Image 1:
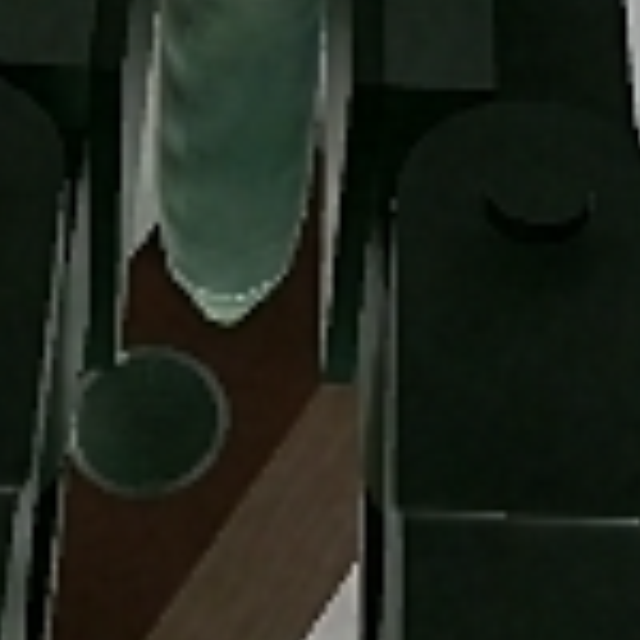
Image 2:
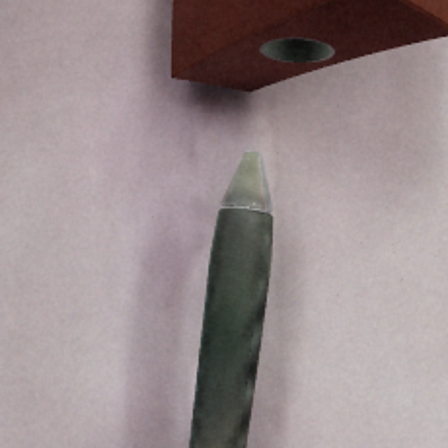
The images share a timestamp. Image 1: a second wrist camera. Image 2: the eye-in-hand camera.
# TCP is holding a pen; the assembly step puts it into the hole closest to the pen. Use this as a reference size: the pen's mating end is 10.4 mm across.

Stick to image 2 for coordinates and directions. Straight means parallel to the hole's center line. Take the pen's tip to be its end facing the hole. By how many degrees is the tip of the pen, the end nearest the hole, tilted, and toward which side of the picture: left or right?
5° to the right

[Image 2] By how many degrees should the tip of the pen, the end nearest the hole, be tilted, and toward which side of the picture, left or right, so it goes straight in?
5° to the left

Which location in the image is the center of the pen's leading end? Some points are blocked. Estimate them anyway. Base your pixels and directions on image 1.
[225, 305]

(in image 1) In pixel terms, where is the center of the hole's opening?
[146, 420]

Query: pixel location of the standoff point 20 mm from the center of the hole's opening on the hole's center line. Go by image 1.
[122, 303]

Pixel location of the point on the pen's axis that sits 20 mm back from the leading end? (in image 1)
[232, 172]

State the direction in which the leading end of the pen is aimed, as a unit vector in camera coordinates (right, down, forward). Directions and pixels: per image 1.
[-0.08, 0.56, 0.83]

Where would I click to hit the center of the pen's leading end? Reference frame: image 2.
[252, 152]

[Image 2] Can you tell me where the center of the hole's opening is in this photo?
[297, 51]

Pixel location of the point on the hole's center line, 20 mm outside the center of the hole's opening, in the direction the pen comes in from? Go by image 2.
[296, 159]

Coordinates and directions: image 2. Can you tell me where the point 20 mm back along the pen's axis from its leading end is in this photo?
[239, 268]

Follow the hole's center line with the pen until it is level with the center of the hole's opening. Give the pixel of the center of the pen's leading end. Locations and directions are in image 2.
[253, 48]

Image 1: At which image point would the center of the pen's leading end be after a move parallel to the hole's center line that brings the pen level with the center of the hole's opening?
[241, 417]
